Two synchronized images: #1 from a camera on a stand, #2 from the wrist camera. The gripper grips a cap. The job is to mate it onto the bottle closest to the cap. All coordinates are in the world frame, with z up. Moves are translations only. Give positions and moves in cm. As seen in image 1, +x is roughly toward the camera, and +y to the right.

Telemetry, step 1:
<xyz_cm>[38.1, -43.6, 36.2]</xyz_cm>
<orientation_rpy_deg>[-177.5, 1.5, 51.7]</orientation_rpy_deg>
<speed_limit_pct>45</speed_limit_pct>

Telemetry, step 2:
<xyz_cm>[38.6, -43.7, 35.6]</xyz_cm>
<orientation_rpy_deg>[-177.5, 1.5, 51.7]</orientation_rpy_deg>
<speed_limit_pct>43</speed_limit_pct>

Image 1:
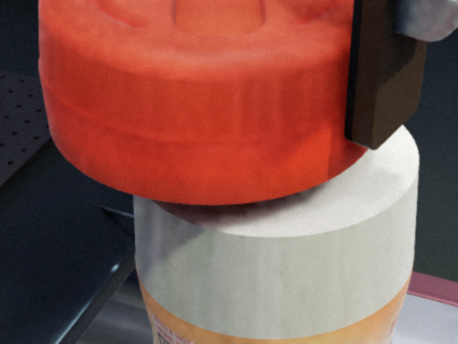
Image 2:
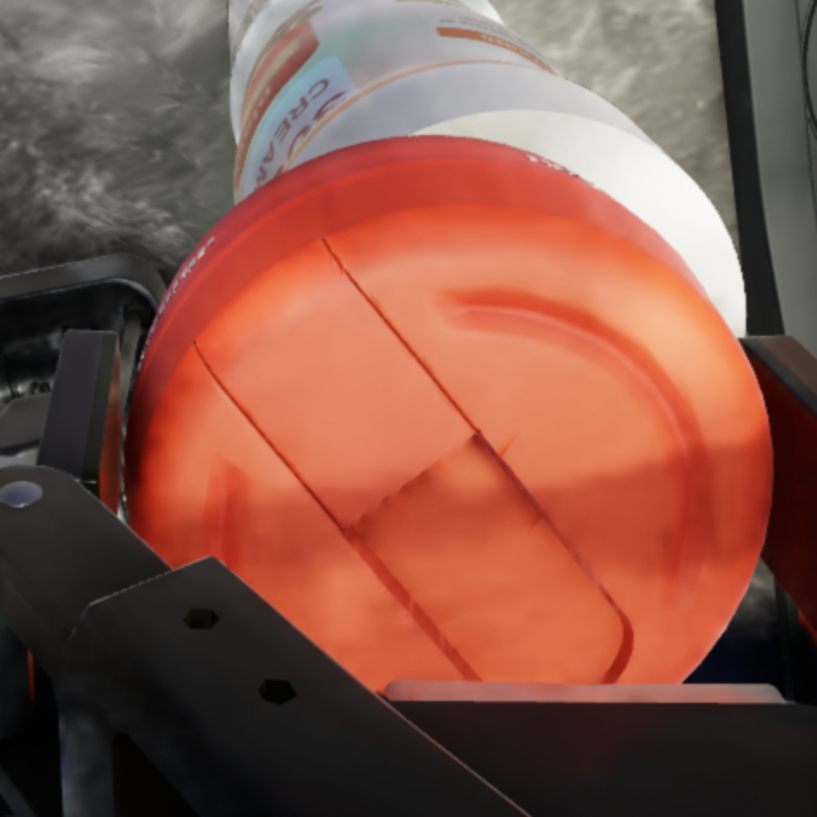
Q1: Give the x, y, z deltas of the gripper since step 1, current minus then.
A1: [0.5, -0.1, -0.6]
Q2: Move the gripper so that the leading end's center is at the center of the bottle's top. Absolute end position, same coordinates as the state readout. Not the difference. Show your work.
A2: Now at [38.6, -43.7, 35.6]
Move by [0.4, 1.4, -0.8]
x: 38.6 + 0.4 = 39.0
y: -43.7 + 1.4 = -42.3
z: 35.6 - 0.8 = 34.8
Answer: [39.0, -42.3, 34.8]
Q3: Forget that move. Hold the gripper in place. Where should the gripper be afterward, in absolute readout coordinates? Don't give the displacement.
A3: [38.6, -43.7, 35.6]
